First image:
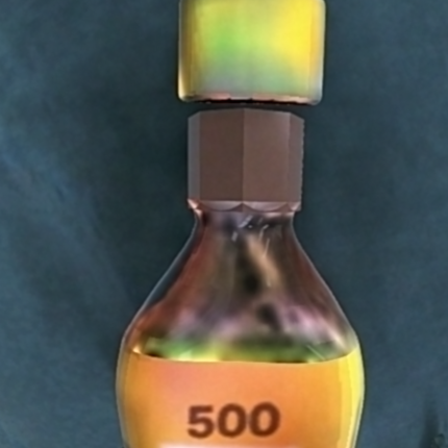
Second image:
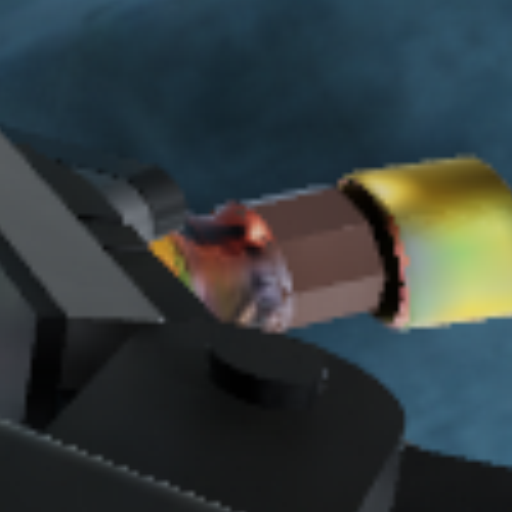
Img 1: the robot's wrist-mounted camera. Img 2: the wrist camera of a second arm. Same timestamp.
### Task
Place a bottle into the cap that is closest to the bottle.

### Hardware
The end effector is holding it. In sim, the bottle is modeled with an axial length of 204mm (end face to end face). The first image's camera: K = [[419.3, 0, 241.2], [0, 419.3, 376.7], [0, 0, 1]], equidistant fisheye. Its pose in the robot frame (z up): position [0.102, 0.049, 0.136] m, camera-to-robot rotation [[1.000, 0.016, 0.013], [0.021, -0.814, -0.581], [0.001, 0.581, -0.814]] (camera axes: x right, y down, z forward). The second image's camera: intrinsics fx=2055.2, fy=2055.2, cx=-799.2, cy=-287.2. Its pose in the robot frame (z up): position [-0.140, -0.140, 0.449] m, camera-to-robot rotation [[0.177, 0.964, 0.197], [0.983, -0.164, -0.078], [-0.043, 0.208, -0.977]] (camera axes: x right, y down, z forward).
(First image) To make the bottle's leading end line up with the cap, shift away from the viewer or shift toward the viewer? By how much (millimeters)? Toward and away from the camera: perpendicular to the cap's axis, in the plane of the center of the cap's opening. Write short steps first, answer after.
The first image: leading end at (245, 117), cap at (250, 101)
The second image: leading end at (343, 246), cap at (367, 251)
Let g be the gap along the axis, d the offset away from the first image's camera, and s the offset to the right in the first image
s ≈ -0.9 mm
In the first image it looks 4.1 mm out along the axis: 1.0 g + 0.04 d = 4.1
In the second image it looks -1.6 mm across the axis (down is positive): -0.49 d + 0.87 s = -1.6
Solving: g = 4.0 mm, d = 1.7 mm
=> toward, 1.7 mm
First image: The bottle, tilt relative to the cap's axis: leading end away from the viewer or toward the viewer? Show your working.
If it were straight, the bottle would be seen about 90° from end-on
It's seen about 82° from end-on
Its tail end leans 90 - 82 = 8° toward the viewer, so its leading end points away from the viewer
=> away
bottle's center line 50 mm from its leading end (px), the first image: (242, 310)
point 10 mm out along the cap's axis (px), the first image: (248, 141)
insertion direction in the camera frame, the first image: [0.02, -0.81, -0.58]
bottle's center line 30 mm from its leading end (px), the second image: (211, 276)
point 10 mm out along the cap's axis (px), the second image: (319, 258)
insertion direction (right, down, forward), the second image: [0.98, -0.16, -0.08]
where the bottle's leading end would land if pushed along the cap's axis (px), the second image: (362, 244)
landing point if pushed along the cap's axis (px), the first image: (246, 101)
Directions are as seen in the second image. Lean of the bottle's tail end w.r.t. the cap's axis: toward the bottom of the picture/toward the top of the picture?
down
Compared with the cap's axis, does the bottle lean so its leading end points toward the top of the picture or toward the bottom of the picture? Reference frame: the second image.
up
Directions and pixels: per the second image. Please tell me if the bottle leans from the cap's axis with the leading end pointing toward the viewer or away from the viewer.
away
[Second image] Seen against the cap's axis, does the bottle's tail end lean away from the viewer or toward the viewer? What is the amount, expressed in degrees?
toward, 7°
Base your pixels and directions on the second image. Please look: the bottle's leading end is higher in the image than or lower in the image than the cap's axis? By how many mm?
higher, 1.6 mm
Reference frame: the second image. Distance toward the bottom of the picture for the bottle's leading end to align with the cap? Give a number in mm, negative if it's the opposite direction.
1.6
